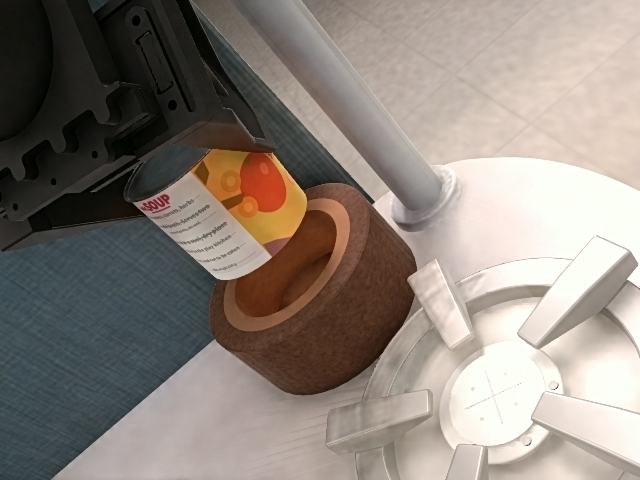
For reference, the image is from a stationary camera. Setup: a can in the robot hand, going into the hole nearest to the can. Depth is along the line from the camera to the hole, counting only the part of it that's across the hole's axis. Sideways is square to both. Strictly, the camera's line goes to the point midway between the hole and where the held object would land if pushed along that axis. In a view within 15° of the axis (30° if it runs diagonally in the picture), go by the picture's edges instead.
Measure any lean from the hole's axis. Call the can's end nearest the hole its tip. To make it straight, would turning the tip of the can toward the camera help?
No

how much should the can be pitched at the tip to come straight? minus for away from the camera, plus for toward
-2°

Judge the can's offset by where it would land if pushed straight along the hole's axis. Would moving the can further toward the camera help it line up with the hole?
No

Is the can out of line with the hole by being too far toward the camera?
Yes

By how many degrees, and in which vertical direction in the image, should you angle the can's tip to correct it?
4° up

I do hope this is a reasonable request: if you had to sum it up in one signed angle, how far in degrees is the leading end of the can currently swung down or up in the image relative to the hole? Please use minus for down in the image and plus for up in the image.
-4°

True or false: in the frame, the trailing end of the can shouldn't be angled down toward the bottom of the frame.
False

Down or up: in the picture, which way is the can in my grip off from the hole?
up
